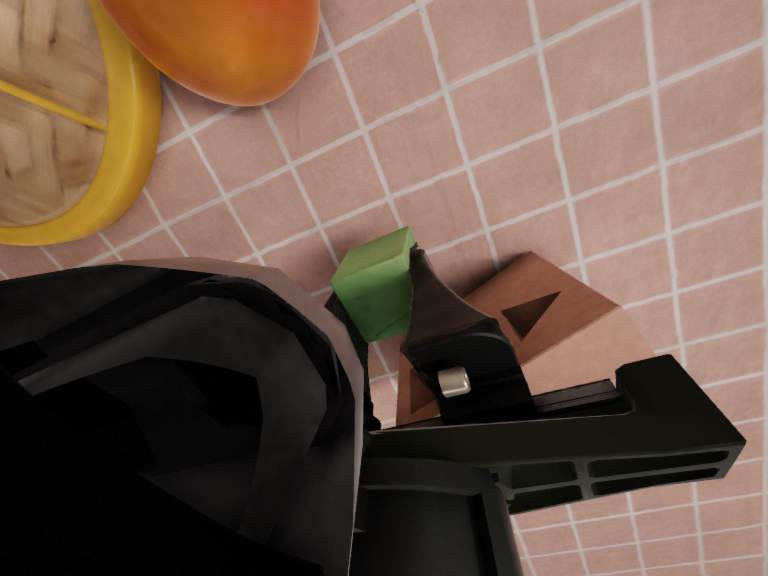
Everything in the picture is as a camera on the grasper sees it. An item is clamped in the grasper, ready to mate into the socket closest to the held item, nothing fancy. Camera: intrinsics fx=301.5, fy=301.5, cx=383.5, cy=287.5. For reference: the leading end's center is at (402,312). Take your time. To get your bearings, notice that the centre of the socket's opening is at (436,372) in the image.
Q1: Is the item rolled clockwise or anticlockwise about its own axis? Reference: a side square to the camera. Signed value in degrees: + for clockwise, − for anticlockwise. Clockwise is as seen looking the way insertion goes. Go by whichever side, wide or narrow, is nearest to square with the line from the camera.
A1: 22
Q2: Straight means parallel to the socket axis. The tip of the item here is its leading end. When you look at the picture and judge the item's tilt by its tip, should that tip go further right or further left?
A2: The tip should go further right.
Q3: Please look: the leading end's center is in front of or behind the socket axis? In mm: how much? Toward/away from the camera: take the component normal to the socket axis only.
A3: 0.6 mm behind
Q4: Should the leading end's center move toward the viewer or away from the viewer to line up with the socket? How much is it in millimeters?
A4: 0.6 mm toward
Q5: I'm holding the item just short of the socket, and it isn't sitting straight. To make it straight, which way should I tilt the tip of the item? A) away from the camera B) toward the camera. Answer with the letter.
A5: B
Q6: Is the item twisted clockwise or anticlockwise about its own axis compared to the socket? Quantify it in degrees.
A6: 11 deg clockwise
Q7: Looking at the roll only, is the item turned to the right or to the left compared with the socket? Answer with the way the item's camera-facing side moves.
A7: Left
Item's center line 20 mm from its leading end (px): (384,279)
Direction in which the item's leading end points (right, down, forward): [0.44, 0.80, 0.41]
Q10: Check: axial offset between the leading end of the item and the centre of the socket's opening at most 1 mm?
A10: No
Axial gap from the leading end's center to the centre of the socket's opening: 35.6 mm
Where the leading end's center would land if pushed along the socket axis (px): (447,361)
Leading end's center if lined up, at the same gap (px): (390,324)
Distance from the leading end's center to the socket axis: 8.2 mm
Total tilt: 18 deg
